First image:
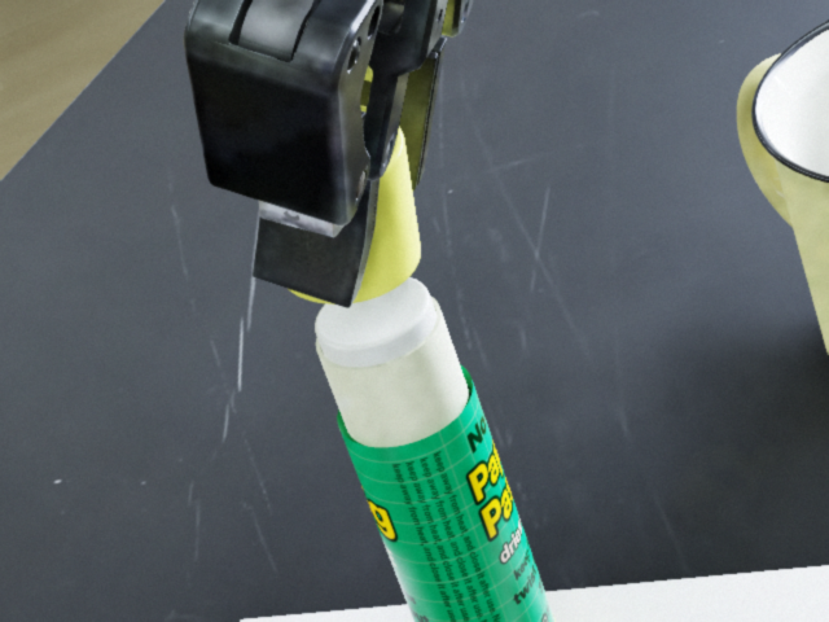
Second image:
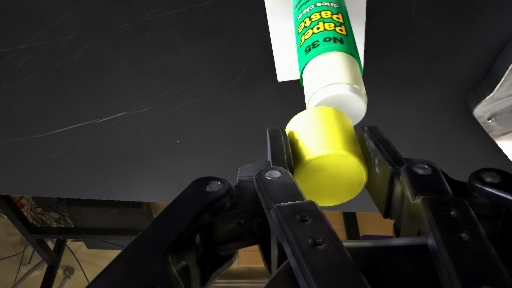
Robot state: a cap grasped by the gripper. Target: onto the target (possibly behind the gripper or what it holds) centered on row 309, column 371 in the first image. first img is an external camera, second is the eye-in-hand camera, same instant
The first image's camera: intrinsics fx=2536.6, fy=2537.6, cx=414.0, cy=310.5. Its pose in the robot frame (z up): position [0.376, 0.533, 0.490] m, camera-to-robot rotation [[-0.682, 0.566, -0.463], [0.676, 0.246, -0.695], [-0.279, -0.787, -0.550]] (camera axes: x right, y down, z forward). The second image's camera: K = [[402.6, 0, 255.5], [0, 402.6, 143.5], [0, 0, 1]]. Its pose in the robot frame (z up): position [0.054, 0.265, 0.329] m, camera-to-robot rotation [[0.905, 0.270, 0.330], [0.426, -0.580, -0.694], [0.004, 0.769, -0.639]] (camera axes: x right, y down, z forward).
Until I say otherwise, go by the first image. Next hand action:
Swing the cap's back end 9 deg left and 7 deg away from the camera, pivoting on its leading end. Move the cap 10.6 mm toward the camera. Then guide it straight on.
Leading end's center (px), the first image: (348, 258)
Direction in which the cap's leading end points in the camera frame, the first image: [0.11, 0.76, 0.64]
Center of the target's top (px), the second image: (338, 113)
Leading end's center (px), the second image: (318, 134)
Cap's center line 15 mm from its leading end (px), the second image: (323, 157)
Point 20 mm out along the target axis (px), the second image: (344, 148)
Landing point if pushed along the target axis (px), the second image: (317, 123)
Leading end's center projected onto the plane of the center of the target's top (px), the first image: (358, 284)
